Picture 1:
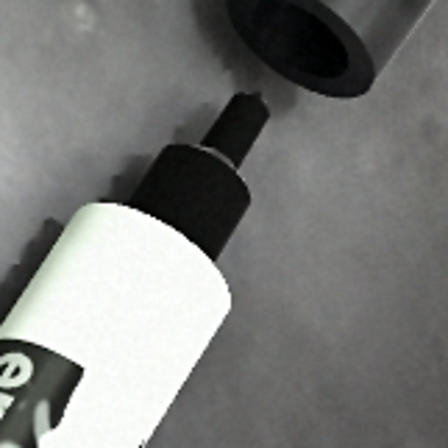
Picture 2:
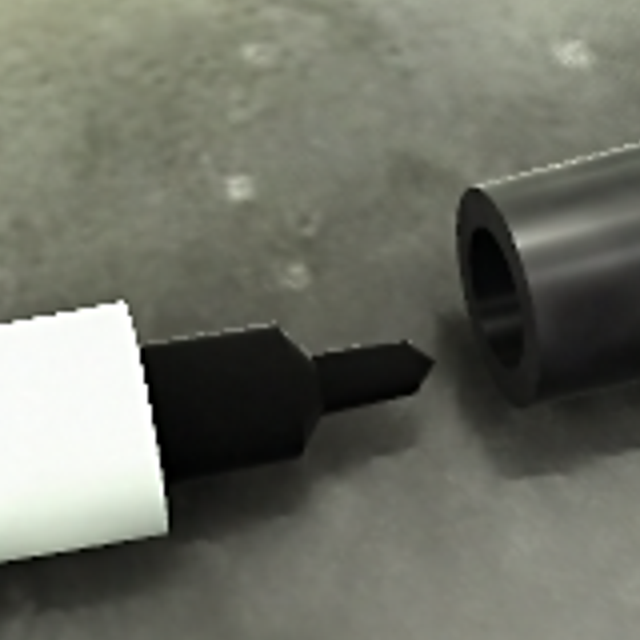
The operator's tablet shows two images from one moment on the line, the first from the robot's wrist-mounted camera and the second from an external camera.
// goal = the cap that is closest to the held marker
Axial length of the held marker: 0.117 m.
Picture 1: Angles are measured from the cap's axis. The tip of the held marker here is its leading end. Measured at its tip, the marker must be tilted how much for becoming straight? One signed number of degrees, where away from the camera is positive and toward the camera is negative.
-4°
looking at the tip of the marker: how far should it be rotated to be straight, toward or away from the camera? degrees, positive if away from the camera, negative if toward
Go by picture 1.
-4°
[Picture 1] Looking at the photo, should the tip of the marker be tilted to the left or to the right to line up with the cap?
To the right.
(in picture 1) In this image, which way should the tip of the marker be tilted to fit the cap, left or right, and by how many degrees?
Right, 2 degrees
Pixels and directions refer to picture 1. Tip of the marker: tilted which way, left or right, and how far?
2° to the left
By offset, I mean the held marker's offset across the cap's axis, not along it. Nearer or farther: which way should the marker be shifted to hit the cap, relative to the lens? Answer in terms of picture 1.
Nearer
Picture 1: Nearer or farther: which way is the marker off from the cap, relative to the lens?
Farther
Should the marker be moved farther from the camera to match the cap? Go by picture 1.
No
